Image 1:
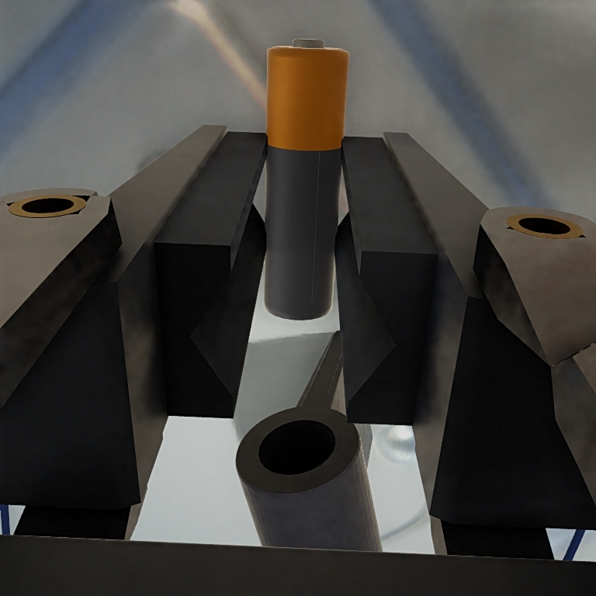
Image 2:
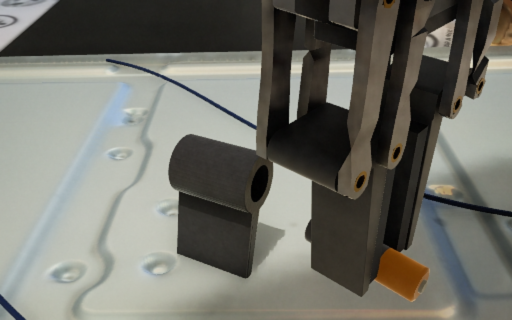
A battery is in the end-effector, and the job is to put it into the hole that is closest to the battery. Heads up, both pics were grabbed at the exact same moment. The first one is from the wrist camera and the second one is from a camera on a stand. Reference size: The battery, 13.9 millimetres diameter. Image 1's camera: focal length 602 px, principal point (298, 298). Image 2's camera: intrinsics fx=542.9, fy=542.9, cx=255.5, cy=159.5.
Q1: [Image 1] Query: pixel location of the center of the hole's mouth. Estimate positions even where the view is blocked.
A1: (296, 445)
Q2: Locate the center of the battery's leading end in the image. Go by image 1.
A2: (297, 308)
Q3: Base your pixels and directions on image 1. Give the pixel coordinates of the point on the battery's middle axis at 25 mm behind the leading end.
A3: (302, 187)
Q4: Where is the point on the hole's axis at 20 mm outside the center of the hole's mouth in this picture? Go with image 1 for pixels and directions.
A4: (276, 369)
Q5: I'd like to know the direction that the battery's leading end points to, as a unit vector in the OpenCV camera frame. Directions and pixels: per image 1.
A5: [-0.04, 0.91, 0.41]
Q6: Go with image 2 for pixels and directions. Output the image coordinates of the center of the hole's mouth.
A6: (259, 183)
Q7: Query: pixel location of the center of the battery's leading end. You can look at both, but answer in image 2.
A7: (313, 224)
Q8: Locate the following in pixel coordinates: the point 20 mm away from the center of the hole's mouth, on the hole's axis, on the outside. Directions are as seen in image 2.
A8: (302, 195)
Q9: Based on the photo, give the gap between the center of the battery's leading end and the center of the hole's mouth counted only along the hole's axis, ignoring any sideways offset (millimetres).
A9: 27.8
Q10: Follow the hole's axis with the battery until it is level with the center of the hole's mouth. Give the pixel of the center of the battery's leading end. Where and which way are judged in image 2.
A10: (254, 206)
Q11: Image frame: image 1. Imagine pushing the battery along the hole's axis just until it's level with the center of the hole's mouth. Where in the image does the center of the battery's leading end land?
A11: (322, 415)
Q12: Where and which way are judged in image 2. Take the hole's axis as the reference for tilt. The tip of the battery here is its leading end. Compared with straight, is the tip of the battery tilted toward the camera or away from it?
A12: The tip is tilted 8° away from the camera.
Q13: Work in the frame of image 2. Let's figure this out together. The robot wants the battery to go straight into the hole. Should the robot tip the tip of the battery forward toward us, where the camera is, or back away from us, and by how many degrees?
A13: Forward toward us, 8 degrees.
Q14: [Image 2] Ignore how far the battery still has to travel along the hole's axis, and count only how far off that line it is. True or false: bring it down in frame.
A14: False
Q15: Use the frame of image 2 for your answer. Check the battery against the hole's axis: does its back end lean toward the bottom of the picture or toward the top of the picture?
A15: down
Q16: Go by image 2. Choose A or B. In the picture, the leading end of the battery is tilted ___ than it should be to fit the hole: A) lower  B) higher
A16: B
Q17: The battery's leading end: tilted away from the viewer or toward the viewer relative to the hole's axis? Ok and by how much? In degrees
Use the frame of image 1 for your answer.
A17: 1° toward
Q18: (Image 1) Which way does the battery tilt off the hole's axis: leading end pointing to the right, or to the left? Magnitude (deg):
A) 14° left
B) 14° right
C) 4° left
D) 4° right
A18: A
